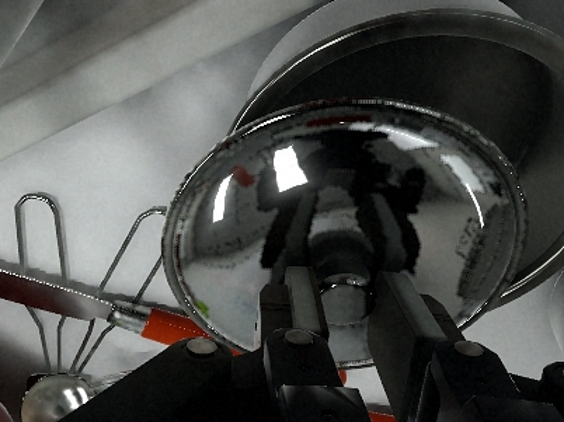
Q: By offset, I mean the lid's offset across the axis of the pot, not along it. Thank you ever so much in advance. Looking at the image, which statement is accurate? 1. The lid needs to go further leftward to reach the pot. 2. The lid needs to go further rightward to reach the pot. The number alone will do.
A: 2
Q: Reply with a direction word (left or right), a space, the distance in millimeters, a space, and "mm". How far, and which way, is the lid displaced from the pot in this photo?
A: left 19.3 mm
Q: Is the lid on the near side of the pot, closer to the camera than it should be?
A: No
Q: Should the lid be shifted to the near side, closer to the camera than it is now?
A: Yes
